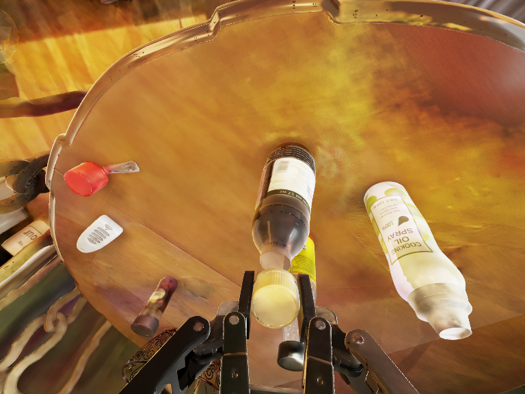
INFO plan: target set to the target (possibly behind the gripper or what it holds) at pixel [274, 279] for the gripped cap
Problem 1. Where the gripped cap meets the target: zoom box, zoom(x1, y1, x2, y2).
zoom(220, 240, 320, 340)
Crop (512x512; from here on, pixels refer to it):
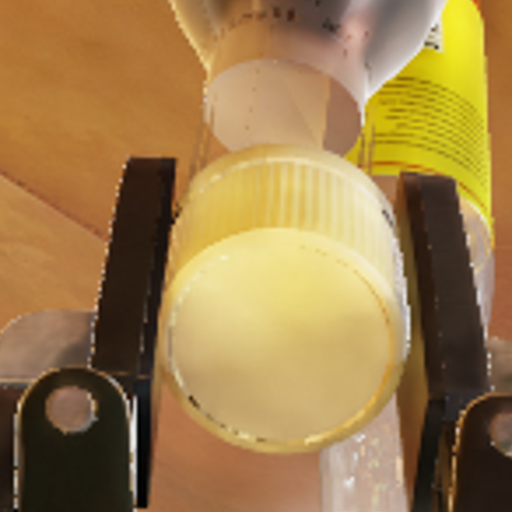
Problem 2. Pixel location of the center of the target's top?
[276, 204]
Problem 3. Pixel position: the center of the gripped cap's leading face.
[282, 251]
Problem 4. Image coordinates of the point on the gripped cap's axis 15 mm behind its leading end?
[281, 321]
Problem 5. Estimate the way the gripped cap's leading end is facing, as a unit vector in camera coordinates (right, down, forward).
[0.06, -0.21, 0.98]
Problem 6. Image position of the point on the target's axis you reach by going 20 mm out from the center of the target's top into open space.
[258, 330]
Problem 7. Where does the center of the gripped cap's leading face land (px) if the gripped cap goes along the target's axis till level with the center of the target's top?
[288, 203]
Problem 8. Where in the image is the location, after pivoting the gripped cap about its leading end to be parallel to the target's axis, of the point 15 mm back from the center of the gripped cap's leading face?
[269, 351]
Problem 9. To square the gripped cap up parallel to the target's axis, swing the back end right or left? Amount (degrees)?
4° left
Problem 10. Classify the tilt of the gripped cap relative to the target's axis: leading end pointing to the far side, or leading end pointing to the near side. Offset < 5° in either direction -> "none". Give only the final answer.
far side
